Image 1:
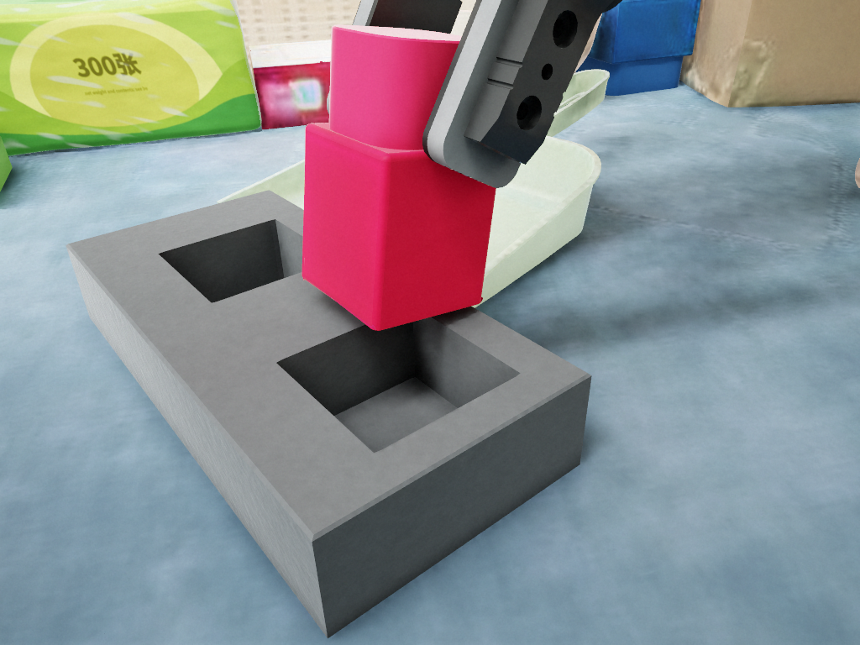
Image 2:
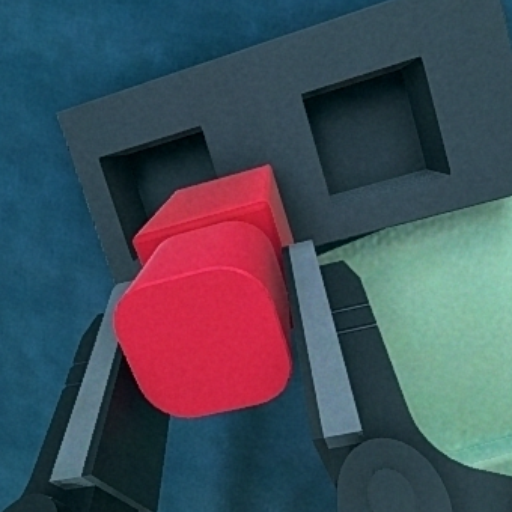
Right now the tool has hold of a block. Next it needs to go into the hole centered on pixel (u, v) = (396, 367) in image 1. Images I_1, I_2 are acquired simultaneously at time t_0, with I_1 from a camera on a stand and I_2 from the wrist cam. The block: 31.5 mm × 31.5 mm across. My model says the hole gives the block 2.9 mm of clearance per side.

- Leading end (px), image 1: [391, 291]
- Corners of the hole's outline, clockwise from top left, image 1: [275, 362], [412, 305], [521, 373], [374, 453]
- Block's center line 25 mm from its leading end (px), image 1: [398, 190]
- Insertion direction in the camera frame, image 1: [0.02, 0.85, 0.53]
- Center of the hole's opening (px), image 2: [165, 195]
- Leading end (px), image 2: [236, 223]
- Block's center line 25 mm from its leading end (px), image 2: [227, 259]
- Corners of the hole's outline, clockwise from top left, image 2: [97, 157], [201, 125], [234, 233], [132, 261]
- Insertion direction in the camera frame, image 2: [0.10, -0.12, 0.99]
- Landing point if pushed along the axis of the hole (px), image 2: [238, 220]
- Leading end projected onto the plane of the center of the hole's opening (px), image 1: [392, 306]
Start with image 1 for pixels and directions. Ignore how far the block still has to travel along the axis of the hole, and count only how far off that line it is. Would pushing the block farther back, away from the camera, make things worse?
Yes
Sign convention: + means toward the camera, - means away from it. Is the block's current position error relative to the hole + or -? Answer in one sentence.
The error is -.
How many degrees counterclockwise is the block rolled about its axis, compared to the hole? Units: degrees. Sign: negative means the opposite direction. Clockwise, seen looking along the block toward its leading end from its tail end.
0
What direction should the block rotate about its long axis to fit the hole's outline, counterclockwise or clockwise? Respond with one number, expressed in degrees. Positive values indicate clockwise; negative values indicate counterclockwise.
0
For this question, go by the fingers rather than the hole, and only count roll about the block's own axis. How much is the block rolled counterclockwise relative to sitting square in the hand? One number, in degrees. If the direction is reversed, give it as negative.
1
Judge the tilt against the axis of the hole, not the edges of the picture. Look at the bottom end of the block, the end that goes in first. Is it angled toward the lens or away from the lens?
toward
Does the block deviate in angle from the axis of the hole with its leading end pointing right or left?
Left
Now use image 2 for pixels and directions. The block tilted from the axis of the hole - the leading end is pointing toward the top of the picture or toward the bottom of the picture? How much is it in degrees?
8° up
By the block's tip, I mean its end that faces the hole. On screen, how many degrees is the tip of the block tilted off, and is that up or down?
8°, up
